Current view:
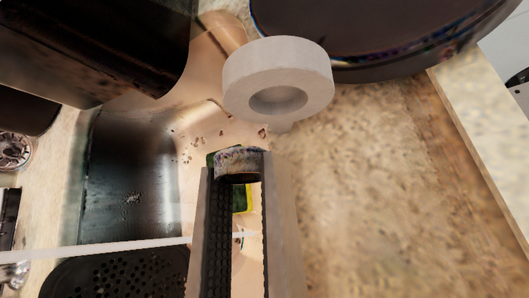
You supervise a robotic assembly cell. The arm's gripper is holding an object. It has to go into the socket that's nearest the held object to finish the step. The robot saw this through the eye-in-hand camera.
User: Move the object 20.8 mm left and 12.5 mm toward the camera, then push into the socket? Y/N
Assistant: No. That move goes the wrong way. Shift the object 20.8 mm right and 12.5 mm toward the camera. Then slide it straight in.
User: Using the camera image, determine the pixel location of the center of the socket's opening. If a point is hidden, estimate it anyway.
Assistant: (278, 102)
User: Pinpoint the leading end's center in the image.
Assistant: (241, 153)
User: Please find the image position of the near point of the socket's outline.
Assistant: (280, 85)
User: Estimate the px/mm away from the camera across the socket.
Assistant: 1.0
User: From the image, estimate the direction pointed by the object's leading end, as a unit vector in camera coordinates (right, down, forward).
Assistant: [-0.09, -0.95, 0.29]
